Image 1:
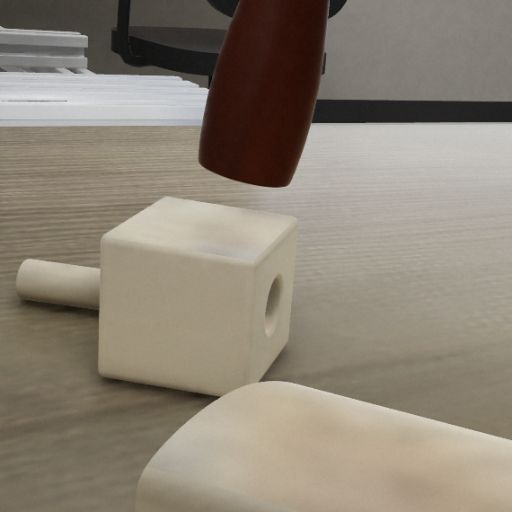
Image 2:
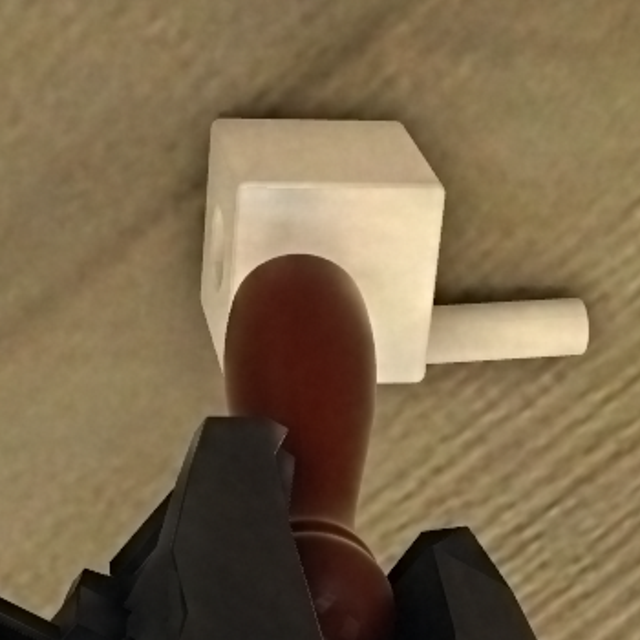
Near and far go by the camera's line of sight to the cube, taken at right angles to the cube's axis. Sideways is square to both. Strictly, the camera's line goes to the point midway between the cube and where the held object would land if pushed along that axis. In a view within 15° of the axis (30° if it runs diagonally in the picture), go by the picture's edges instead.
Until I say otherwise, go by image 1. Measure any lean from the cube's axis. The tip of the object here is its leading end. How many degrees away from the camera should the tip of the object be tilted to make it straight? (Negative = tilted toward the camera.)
2°

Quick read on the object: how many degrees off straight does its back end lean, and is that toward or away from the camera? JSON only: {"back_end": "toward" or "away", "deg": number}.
{"back_end": "away", "deg": 2}

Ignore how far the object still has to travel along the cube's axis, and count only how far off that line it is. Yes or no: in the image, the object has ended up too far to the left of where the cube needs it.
No

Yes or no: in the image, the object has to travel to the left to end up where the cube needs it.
Yes

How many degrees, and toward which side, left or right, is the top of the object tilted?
10 degrees, right

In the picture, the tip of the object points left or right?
left

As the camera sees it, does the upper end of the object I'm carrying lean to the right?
Yes

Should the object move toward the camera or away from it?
away

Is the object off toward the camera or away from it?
toward

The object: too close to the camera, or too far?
Too close
